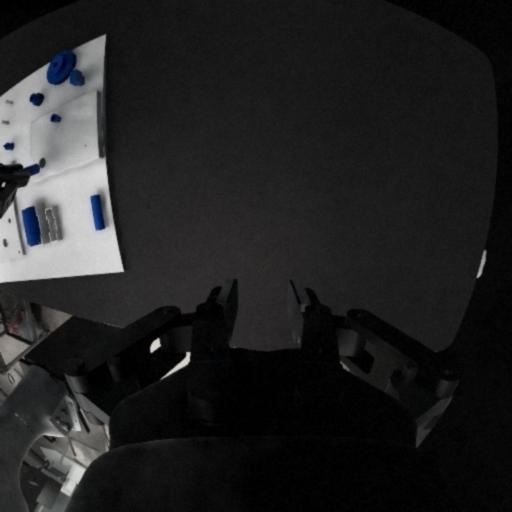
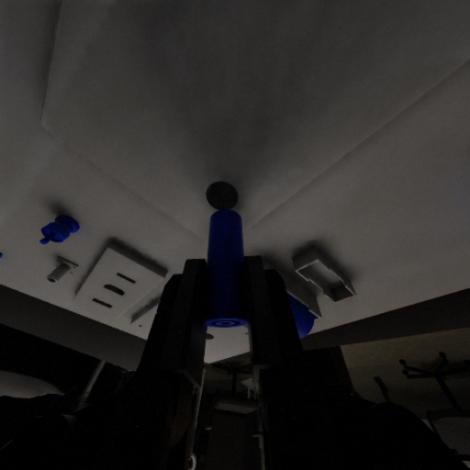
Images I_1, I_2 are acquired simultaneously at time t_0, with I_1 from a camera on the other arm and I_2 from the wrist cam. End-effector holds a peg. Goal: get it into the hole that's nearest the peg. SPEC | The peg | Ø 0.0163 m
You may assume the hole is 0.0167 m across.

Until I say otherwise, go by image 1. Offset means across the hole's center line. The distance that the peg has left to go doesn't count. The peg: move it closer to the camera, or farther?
Closer
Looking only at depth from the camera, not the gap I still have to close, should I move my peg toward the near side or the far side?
Toward the near side.
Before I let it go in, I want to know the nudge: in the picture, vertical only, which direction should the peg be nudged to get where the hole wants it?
Up
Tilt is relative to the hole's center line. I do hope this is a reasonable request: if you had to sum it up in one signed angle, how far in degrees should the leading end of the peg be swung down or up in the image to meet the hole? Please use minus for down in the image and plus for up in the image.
-15°
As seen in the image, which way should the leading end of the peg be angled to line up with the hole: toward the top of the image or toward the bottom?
bottom
